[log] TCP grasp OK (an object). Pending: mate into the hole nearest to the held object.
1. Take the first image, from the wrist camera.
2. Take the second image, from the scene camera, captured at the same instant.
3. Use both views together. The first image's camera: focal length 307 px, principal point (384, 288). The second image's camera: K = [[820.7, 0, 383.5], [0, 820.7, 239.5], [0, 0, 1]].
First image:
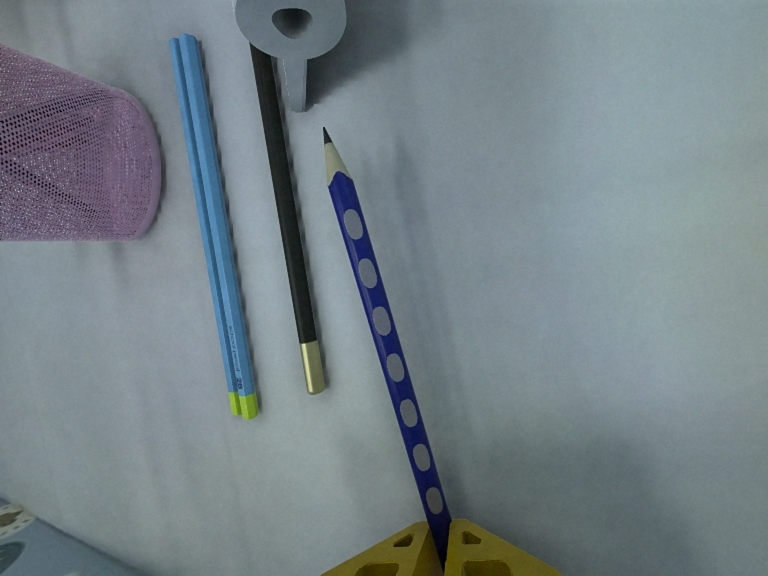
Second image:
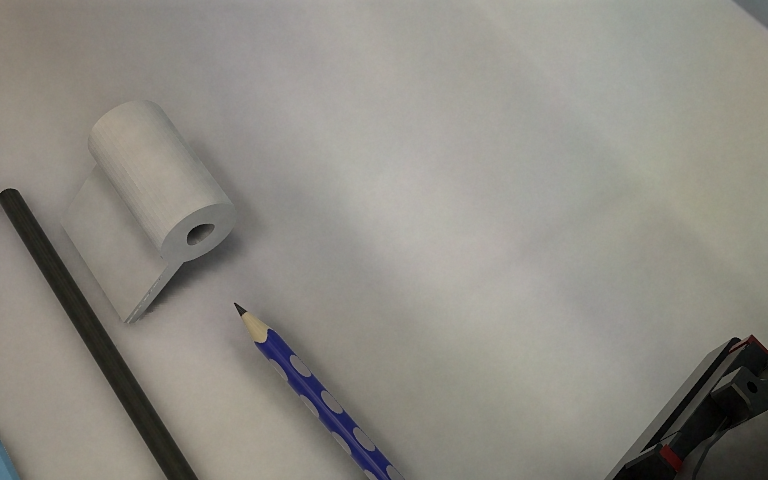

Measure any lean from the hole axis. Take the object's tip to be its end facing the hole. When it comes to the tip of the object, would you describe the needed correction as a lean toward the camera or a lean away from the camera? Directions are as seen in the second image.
Away
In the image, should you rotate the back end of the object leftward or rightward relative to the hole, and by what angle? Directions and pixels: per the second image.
Leftward, 5°
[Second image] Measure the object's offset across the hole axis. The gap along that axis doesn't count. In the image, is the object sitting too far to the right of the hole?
No
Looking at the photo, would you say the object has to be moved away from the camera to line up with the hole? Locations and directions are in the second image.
No
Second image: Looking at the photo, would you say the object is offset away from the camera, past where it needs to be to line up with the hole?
Yes
